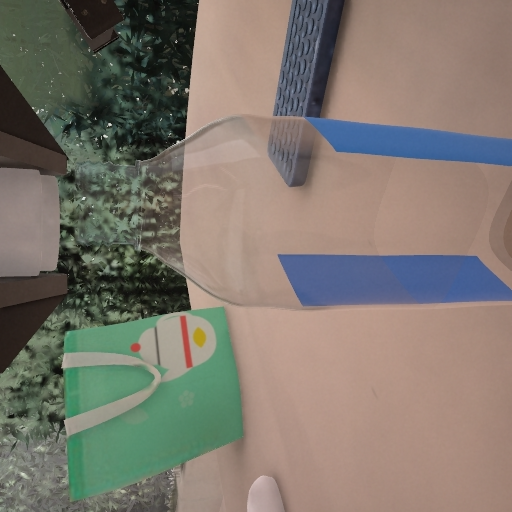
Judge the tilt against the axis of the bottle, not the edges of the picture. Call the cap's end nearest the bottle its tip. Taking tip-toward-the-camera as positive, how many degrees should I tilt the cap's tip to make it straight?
11 degrees
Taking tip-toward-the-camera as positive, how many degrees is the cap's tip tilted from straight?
-11 degrees
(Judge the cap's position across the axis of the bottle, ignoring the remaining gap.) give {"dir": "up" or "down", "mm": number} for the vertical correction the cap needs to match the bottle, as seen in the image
{"dir": "up", "mm": 6.5}
